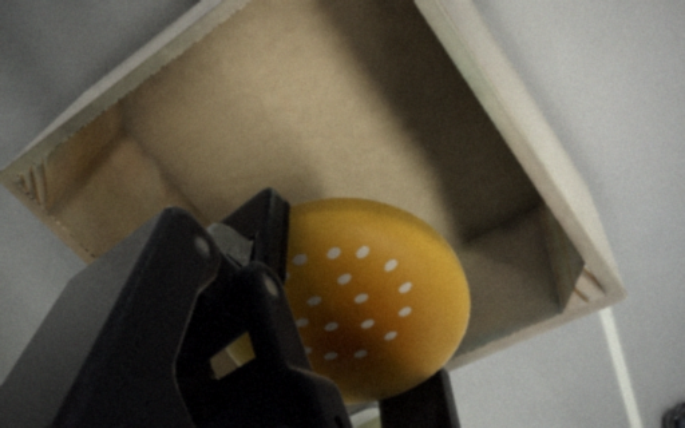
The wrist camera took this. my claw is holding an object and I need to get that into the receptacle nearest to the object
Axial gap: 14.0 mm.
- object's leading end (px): [341, 297]
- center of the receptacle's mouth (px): [308, 236]
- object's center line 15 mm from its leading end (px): [341, 335]
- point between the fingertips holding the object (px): [337, 288]
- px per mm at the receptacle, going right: 3.5
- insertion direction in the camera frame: [0.12, -0.54, 0.83]
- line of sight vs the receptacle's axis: 36 degrees
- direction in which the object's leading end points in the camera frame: [0.00, -0.56, 0.83]
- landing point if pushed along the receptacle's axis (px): [347, 266]

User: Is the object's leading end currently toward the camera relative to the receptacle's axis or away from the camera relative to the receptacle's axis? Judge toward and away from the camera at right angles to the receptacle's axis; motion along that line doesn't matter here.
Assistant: away

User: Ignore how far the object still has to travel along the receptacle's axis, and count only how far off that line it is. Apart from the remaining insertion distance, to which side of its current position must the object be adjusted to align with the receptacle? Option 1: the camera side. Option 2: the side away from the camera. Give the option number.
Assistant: 1

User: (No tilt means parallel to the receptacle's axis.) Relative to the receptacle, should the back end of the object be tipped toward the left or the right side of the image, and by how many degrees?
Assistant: Toward the left side, 7 degrees

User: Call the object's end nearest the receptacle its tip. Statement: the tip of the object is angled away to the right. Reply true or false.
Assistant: false
